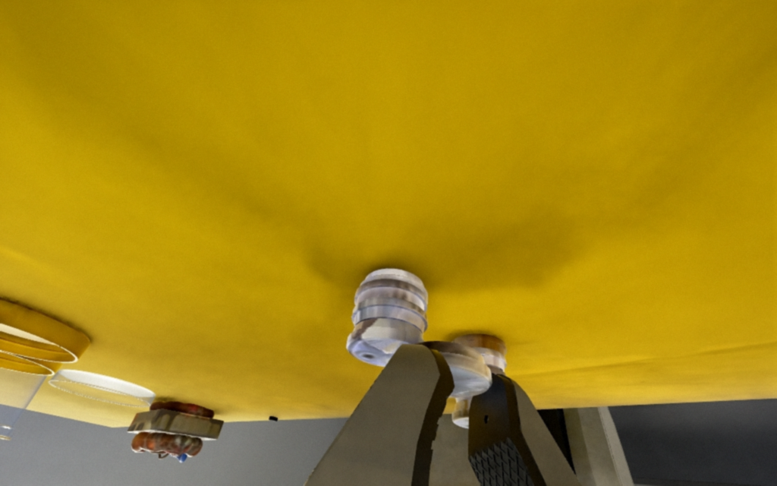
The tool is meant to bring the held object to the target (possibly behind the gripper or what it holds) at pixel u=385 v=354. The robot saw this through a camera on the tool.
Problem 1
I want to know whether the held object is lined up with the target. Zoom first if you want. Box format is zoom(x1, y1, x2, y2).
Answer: zoom(290, 100, 650, 460)
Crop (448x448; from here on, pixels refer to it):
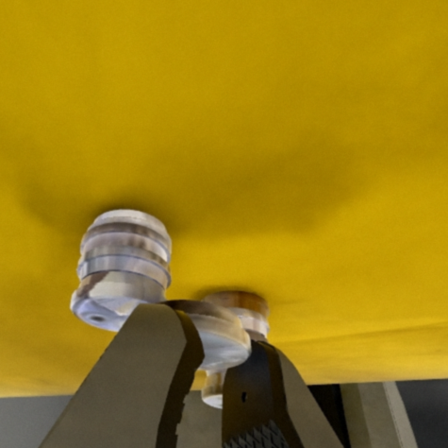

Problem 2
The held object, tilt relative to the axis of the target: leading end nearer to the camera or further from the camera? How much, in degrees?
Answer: Further, 1°

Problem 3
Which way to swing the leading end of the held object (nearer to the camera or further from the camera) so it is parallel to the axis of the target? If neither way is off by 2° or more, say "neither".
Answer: neither

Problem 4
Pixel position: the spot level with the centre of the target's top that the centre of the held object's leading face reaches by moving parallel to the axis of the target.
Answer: (189, 310)

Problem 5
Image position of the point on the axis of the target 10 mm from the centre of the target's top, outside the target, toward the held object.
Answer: (114, 358)

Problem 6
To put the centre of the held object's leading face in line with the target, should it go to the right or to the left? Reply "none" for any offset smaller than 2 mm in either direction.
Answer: Left

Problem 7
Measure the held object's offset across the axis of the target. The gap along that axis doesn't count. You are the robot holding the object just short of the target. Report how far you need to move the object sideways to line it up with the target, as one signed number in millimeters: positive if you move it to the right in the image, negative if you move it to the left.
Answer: -17 mm

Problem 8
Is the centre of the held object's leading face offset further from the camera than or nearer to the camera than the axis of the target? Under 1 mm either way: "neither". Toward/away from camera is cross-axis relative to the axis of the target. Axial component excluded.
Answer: Nearer

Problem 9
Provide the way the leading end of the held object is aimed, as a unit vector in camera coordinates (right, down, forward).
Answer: [0.12, -0.72, 0.68]

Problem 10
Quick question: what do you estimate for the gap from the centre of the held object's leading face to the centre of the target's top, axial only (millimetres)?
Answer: 3 mm

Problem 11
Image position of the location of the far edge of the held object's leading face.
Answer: (184, 340)

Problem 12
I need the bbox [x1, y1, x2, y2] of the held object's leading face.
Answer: [139, 299, 242, 341]

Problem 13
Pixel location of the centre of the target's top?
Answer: (119, 316)

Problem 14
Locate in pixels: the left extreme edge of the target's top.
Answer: (69, 311)

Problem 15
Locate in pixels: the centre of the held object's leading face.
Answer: (189, 322)

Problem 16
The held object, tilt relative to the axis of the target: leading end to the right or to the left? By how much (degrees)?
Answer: 0°
